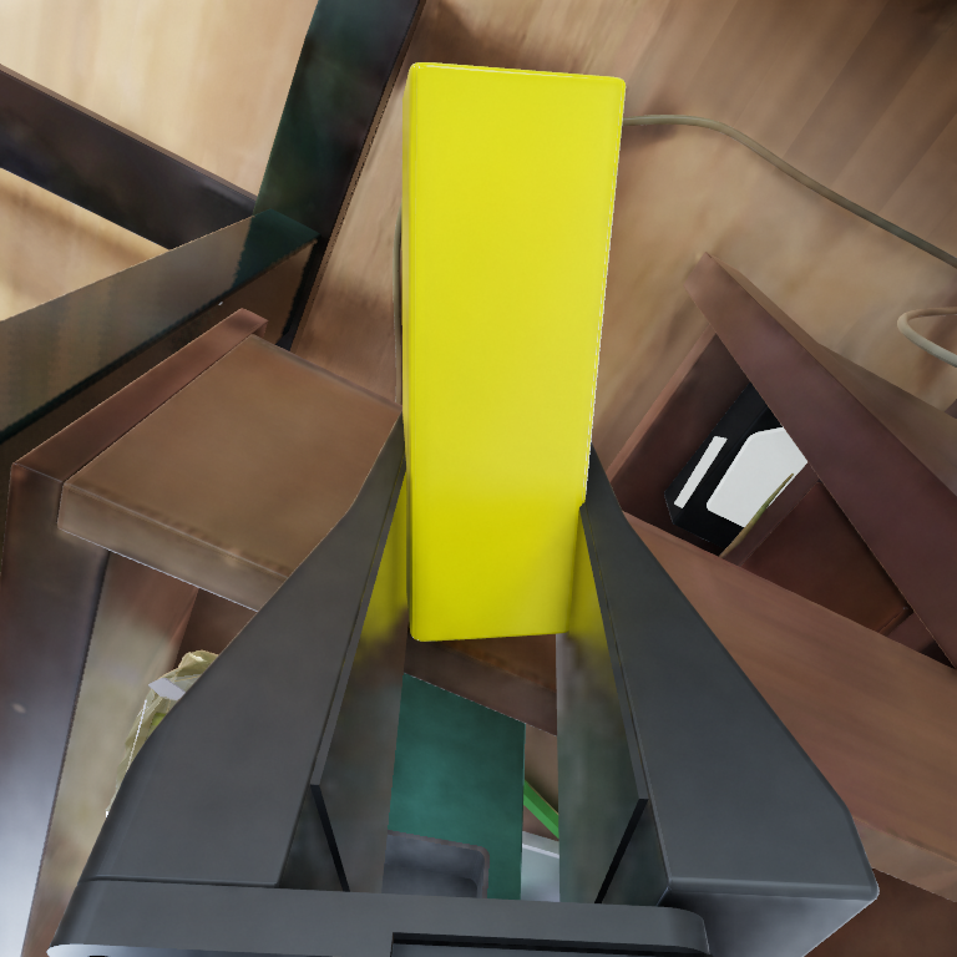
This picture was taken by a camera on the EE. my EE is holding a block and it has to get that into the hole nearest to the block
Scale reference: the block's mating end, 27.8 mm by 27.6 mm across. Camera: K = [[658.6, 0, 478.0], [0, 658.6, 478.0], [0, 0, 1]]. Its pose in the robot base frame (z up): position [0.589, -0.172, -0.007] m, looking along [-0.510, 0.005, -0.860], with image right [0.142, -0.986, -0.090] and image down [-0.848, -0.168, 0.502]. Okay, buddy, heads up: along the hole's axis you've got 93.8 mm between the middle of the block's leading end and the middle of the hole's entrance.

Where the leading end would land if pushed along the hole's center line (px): [429, 872]
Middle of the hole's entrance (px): [423, 899]

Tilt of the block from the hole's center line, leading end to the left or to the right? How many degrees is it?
Right, 6.8 deg

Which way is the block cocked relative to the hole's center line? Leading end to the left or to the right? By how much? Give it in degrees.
Right, 6.8 deg

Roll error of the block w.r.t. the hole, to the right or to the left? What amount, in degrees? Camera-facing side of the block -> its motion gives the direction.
Right, 12.7 deg
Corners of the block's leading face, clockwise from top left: [403, 562], [537, 557], [575, 636], [410, 645]
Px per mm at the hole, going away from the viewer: 4.3

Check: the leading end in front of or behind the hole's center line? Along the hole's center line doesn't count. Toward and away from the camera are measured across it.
Behind

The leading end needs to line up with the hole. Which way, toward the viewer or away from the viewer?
Toward
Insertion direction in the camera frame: [-0.14, 0.85, 0.51]

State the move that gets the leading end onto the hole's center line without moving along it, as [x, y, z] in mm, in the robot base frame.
[0.0, 0.3, 6.6]

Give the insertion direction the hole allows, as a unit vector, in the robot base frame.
[-1.00, 0.00, 0.00]
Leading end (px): [481, 595]

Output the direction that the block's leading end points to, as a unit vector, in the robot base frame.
[-0.98, -0.11, 0.16]

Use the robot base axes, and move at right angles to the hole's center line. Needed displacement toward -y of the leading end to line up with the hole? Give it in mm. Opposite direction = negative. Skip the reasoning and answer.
-0.3

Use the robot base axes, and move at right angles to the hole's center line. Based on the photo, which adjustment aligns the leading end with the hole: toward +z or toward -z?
+z
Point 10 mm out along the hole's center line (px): [427, 878]

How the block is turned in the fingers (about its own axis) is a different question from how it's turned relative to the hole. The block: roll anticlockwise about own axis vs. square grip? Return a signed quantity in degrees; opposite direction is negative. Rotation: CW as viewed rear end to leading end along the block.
+9.8

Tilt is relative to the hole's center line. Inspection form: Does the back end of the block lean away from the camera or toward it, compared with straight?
The back end leans 8.8° away from the camera.

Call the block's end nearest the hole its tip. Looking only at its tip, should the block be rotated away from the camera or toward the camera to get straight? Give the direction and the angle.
Away from the camera, 8.8°
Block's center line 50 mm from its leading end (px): [495, 318]
